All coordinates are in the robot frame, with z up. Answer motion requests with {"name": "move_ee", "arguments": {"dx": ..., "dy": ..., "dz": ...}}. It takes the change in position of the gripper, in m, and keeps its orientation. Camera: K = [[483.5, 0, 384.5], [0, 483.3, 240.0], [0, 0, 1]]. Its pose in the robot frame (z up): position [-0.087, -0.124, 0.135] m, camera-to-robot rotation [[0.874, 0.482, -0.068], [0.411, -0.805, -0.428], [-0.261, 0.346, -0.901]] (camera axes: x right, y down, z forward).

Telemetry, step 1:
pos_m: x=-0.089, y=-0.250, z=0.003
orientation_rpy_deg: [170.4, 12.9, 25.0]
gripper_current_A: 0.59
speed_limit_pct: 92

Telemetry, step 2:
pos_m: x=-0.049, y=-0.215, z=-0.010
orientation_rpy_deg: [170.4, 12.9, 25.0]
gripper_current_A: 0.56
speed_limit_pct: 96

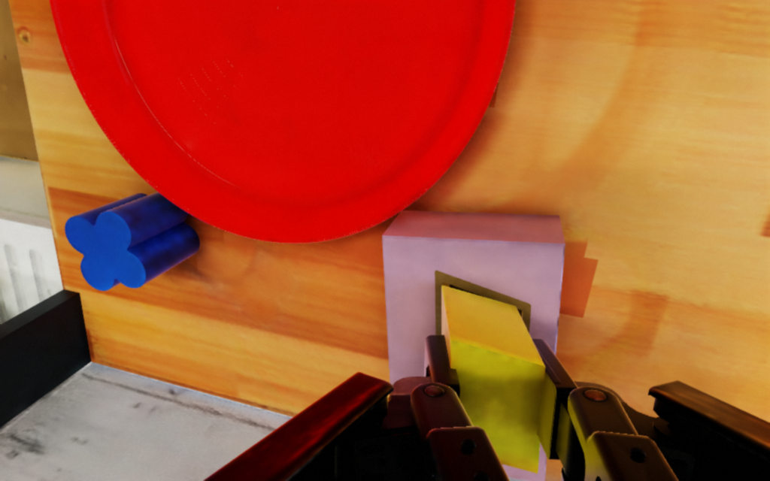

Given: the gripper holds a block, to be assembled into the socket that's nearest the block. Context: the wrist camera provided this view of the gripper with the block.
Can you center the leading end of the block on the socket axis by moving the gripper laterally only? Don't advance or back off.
{"name": "move_ee", "arguments": {"dx": 0.002, "dy": -0.002, "dz": 0.000}}
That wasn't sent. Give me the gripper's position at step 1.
x=-0.089, y=-0.250, z=0.003
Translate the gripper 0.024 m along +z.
{"name": "move_ee", "arguments": {"dx": 0.000, "dy": 0.000, "dz": 0.024}}
